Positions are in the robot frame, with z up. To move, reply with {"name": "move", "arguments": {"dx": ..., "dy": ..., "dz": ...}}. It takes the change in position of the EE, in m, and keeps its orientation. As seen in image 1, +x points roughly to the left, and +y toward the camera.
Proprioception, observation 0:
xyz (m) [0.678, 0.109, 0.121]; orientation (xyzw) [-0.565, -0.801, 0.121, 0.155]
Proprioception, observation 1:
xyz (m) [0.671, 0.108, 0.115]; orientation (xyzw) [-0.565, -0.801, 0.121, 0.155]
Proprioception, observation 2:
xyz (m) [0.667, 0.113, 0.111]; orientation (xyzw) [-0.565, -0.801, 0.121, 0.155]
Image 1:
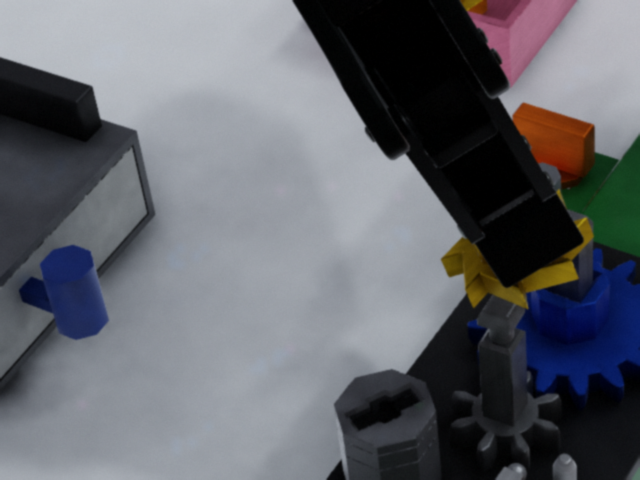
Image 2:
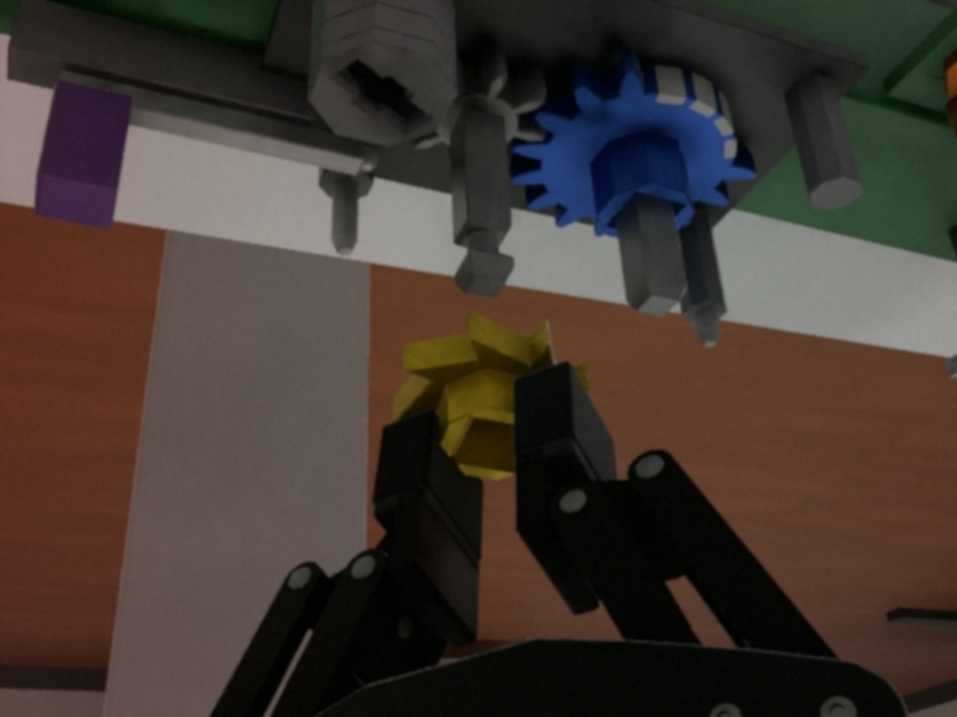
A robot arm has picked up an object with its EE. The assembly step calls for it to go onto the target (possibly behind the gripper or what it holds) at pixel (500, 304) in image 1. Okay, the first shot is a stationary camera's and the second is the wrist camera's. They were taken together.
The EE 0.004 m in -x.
{"name": "move", "arguments": {"dx": -0.004, "dy": 0.000, "dz": 0.000}}
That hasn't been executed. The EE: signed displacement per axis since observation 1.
[-0.004, 0.005, -0.004]
